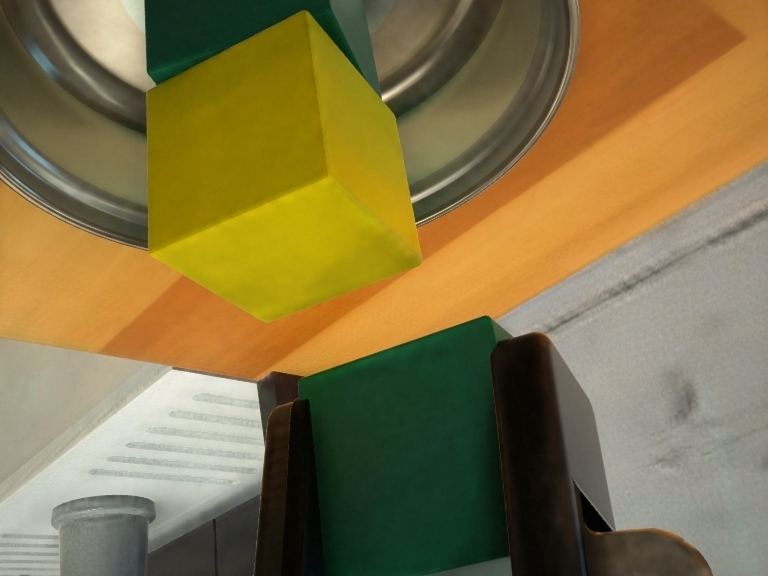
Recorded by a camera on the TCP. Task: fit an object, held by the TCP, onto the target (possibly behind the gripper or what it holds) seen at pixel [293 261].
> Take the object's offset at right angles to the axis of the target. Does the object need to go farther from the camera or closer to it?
Closer to the camera, by 10 mm.

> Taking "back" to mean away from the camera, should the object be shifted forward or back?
forward

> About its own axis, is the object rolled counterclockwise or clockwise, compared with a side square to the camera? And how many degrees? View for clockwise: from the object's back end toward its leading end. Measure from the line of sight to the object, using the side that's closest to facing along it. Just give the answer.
21.8° counterclockwise

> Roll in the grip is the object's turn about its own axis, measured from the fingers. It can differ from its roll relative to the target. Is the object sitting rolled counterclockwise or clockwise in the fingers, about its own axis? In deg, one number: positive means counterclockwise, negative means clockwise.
0.9

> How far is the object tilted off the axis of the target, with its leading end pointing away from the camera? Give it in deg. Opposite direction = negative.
-1.3

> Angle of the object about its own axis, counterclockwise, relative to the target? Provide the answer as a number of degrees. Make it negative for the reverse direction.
1.5

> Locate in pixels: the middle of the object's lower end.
(433,374)

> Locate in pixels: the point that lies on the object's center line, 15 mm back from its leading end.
(451,475)

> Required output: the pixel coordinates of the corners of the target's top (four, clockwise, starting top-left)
(144,255), (329,175), (426,266), (265,326)

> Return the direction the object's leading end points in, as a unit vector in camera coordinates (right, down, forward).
[-0.14, -0.88, 0.45]

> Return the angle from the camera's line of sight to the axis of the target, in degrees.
59.6

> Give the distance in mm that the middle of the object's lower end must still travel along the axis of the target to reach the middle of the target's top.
17 mm

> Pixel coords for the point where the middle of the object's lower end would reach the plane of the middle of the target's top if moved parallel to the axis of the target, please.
(415,275)

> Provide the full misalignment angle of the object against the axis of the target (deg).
1.3
